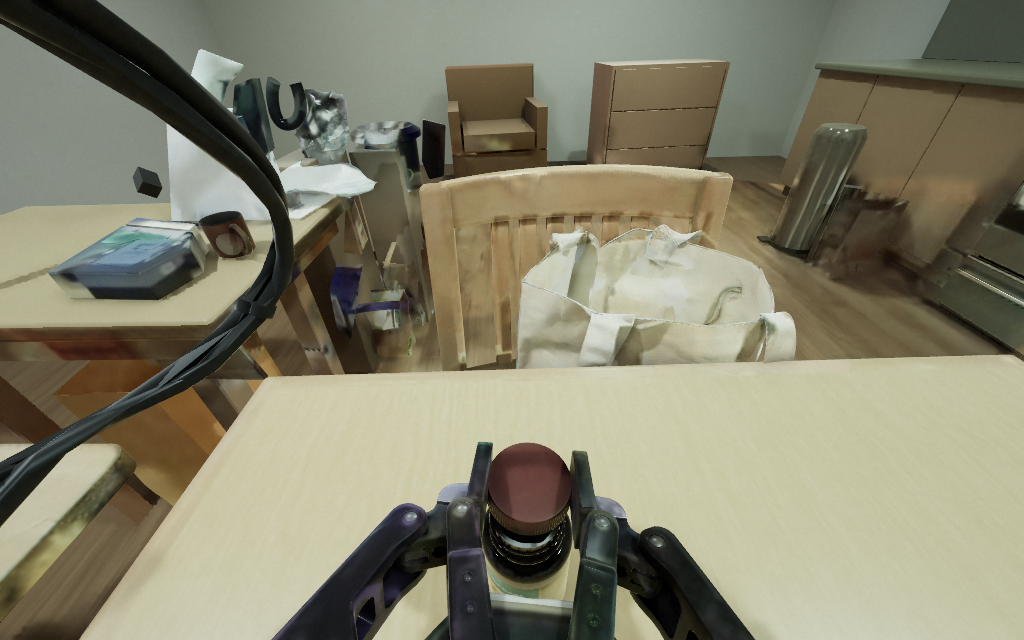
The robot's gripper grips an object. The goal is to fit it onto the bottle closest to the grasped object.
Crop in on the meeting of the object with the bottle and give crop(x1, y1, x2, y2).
crop(440, 440, 590, 590)
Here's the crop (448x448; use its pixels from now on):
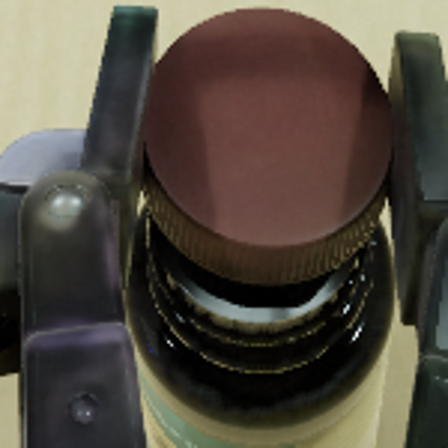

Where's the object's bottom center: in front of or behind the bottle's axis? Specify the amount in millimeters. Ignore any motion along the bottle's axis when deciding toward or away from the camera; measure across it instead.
7.1 mm behind

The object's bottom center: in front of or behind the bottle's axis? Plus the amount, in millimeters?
7.1 mm behind
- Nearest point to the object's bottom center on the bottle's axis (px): [257, 193]
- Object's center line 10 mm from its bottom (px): [267, 118]
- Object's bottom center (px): [263, 150]
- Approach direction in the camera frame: [0.03, 0.80, 0.60]
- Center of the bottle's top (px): [257, 204]
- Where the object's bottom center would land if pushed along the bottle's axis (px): [263, 161]

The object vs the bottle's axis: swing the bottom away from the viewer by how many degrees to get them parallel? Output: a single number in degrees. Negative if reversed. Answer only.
-1

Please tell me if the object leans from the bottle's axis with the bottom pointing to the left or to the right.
Left

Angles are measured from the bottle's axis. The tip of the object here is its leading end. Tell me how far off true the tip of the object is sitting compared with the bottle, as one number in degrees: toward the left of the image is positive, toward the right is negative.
4°

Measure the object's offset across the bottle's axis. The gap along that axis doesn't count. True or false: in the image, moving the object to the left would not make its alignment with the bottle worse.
True

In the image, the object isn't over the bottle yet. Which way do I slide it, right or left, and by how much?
Left, 1.0 mm
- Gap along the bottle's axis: 3.3 mm
